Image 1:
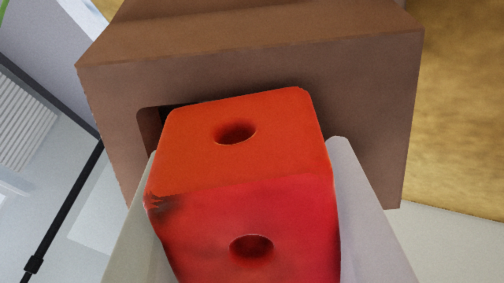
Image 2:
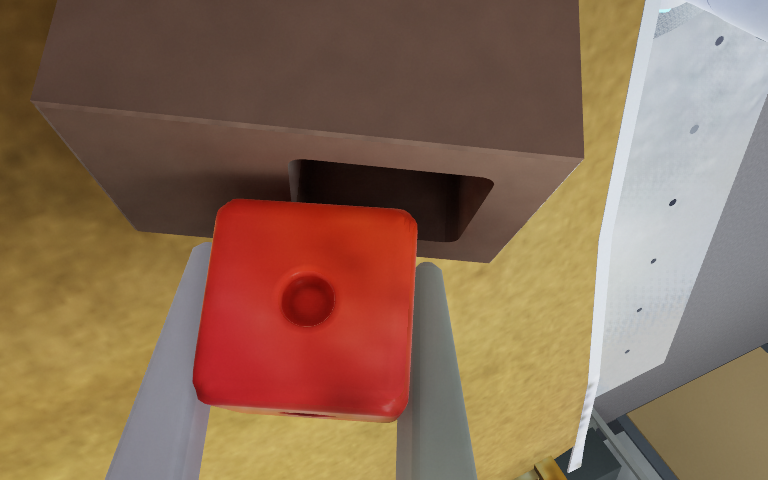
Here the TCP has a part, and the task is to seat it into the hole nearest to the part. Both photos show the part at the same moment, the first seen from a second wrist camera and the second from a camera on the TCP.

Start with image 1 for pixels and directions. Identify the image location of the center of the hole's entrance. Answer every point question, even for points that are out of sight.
[212, 157]
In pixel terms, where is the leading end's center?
[249, 150]
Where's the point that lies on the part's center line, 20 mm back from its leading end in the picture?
[250, 203]
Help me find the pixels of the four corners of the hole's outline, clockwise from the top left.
[133, 108], [270, 94], [279, 198], [163, 209]
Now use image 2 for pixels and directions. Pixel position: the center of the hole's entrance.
[383, 206]
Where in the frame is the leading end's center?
[325, 230]
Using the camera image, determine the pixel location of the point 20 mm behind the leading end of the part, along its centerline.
[315, 335]
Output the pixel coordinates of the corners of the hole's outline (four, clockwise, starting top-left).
[286, 157], [498, 178], [455, 243], [294, 228]
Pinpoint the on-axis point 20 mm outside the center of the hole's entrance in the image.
[376, 311]
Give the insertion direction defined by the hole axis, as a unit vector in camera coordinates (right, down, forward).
[0.07, -0.95, 0.32]
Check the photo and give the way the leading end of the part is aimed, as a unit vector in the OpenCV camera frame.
[0.07, -0.95, 0.31]
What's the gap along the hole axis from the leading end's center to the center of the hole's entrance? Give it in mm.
4.4 mm
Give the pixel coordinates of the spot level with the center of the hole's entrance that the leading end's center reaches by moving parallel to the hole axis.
[327, 209]
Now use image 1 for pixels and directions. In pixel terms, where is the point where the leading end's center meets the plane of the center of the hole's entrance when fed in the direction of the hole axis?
[248, 141]
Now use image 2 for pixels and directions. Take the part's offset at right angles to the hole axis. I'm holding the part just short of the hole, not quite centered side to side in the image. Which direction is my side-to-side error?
Leftward.
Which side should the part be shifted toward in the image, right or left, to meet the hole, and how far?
Right, 10.5 mm
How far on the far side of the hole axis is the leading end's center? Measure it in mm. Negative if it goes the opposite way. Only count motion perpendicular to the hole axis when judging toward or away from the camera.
3.9
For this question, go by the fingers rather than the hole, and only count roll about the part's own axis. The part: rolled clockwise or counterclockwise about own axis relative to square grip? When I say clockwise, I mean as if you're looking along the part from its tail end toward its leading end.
Counterclockwise
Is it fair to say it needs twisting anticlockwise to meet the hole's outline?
No
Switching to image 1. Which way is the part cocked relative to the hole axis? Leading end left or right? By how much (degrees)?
0°
